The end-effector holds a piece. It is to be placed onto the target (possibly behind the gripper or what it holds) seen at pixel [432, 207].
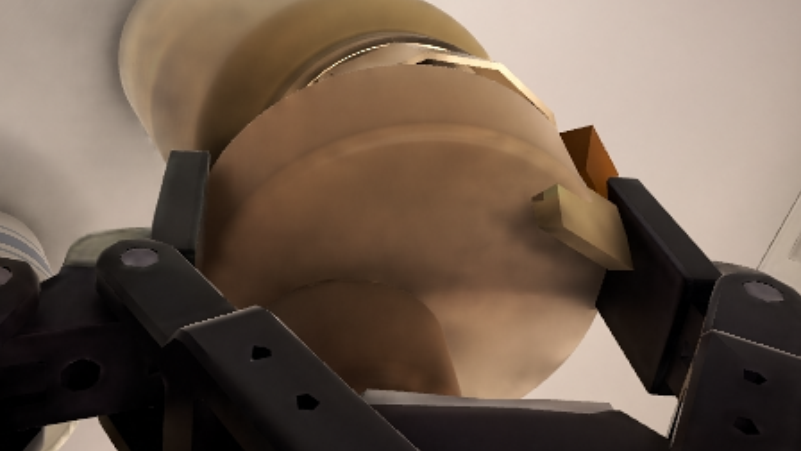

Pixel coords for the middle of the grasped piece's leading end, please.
(384, 234)
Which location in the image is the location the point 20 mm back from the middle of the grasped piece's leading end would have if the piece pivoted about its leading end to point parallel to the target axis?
(426, 269)
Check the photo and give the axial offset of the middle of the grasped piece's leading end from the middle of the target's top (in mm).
13.9
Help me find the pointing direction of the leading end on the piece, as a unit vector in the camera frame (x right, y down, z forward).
[-0.08, -0.55, 0.83]
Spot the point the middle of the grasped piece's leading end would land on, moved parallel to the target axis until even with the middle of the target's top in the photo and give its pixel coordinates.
(360, 213)
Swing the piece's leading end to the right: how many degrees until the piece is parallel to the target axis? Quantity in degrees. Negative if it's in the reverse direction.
-9.7
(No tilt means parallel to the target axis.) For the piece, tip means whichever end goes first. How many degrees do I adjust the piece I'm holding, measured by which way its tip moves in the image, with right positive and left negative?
-9.7°
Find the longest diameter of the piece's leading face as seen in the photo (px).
389
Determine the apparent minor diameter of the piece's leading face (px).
302
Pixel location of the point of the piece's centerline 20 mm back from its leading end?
(404, 302)
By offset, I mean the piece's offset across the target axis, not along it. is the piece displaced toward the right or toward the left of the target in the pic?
toward the left
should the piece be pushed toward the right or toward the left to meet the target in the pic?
toward the right
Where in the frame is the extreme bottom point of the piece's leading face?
(368, 371)
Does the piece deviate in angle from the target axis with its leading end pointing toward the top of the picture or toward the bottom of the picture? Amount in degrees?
18.7° up
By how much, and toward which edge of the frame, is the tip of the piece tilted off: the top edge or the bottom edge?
18.7° toward the top edge
